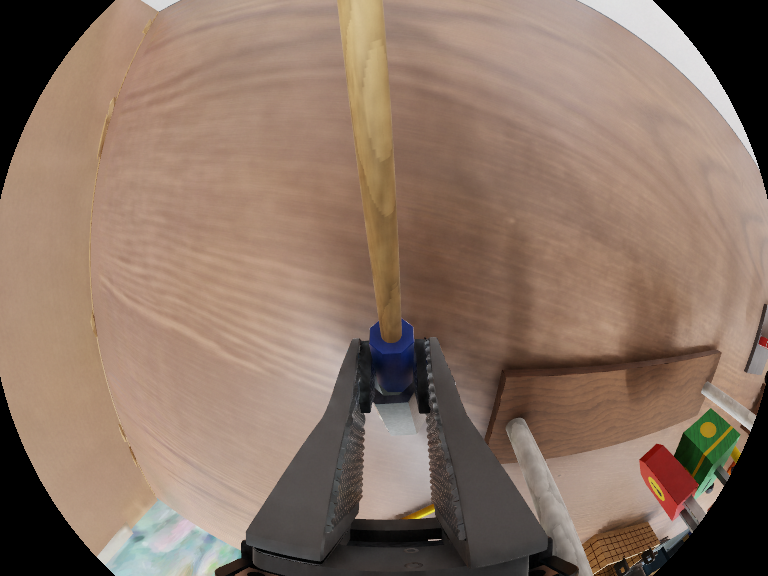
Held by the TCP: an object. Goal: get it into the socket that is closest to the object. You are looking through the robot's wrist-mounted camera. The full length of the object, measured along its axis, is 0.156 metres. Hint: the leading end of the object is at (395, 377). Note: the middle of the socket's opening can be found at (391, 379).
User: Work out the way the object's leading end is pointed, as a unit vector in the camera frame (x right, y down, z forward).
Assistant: [0.07, 0.67, 0.74]
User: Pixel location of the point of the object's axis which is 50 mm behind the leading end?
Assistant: (389, 308)
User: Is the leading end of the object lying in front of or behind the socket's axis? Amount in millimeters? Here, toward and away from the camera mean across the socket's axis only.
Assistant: in front, 0.8 mm
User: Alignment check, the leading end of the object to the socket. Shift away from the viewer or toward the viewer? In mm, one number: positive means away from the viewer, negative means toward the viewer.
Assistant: +0.8
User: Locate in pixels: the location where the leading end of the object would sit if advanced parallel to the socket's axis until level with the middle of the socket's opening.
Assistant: (395, 379)
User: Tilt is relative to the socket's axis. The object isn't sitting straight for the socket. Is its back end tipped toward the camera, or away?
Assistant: Toward
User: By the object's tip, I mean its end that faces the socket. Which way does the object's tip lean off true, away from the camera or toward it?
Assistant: Away
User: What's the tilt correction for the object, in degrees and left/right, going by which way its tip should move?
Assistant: 5° right
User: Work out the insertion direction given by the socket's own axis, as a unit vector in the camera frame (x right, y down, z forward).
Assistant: [0.18, 0.75, 0.63]
